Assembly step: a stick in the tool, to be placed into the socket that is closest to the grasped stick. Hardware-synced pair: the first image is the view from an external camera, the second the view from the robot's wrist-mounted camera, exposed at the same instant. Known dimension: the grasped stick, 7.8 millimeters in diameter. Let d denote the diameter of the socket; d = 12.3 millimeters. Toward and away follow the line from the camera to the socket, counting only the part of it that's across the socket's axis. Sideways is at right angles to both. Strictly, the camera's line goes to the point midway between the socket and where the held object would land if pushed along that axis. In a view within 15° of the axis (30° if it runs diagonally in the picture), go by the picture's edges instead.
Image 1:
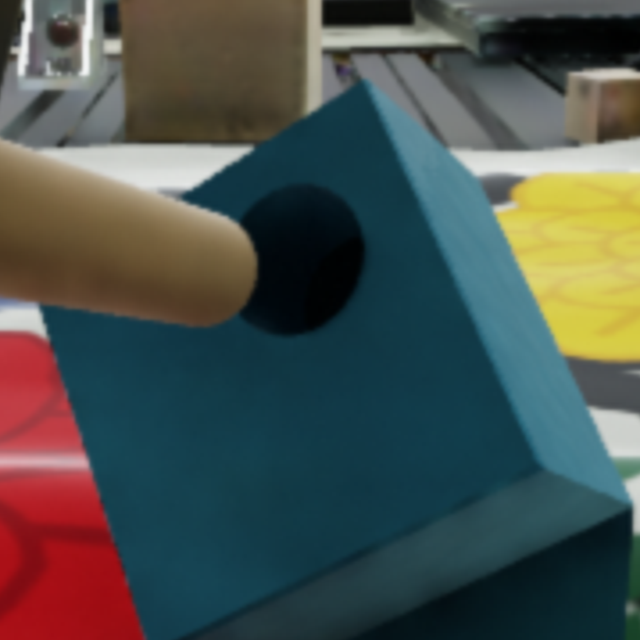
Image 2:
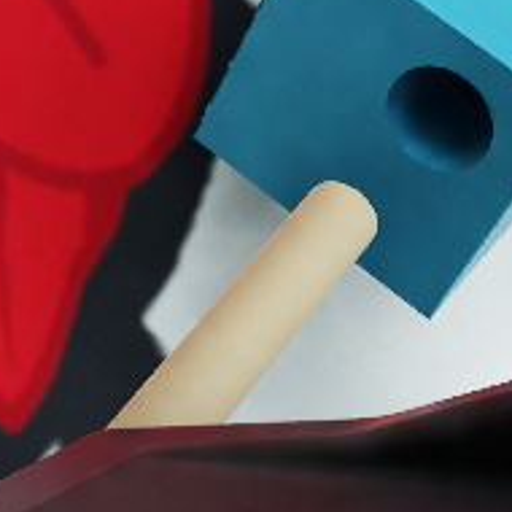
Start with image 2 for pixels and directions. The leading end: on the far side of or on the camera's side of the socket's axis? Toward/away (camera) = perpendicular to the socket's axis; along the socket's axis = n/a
far side
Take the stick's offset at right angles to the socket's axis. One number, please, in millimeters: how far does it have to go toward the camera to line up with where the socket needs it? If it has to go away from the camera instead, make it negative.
+5.0 mm
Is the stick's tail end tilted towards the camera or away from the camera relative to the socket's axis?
away
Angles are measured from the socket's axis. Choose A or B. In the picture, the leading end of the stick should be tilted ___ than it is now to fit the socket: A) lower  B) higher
A
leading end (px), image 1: (207, 270)
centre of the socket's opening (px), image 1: (292, 259)
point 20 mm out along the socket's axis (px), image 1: (158, 185)
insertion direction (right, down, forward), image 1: [0.49, 0.19, 0.85]
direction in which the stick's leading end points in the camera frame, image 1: [0.38, 0.03, 0.92]
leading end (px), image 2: (346, 209)
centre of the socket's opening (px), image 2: (438, 119)
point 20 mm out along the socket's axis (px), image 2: (350, 204)
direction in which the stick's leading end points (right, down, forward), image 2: [0.56, -0.56, 0.61]
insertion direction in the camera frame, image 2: [0.55, -0.40, 0.74]
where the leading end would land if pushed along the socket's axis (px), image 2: (412, 145)
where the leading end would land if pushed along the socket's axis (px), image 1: (304, 317)
